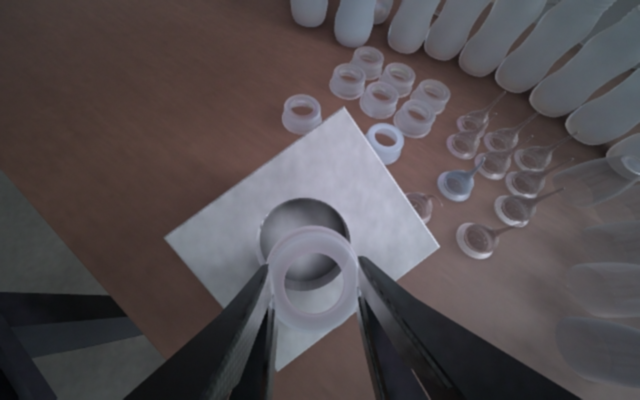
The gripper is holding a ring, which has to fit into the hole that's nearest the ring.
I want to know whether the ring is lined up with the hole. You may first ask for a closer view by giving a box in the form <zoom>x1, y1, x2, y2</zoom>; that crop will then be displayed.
<zoom>160, 180, 380, 400</zoom>
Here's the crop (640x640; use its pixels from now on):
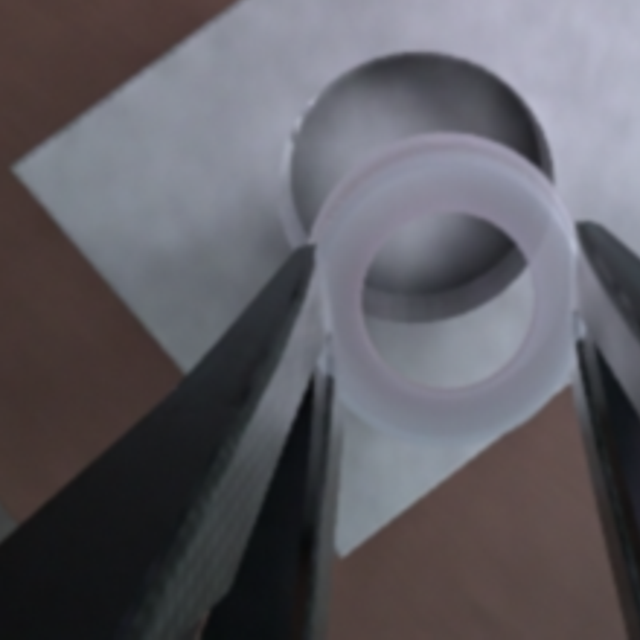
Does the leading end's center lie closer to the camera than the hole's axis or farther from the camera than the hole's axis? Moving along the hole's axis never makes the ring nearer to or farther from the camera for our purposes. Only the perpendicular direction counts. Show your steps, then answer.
Leading end at (444, 268), hole at (418, 189)
Gap along the axis ≈ 4.9 mm
Pushed straight in, it lands at (442, 257)
Its miss has a component of 70.9 px farther from the camera
Scale that way ≈ 5.76 px/mm
Offset = 70.9 / 5.76 = 12.3 mm
=> farther
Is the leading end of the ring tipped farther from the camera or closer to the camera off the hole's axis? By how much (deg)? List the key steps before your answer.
If it were straight, the ring would be seen about 22° from end-on
It's seen about 13° from end-on
Its tail end leans 22 - 13 = 9° closer to the camera, so its leading end points farther from the camera
=> farther, 9°
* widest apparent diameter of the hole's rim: 278 px
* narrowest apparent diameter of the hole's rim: 269 px
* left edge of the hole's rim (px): (279, 208)
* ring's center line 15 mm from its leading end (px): (448, 294)
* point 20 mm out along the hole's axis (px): (421, 228)
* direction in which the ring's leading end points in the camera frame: [-0.06, 0.08, 0.99]
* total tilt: 9°
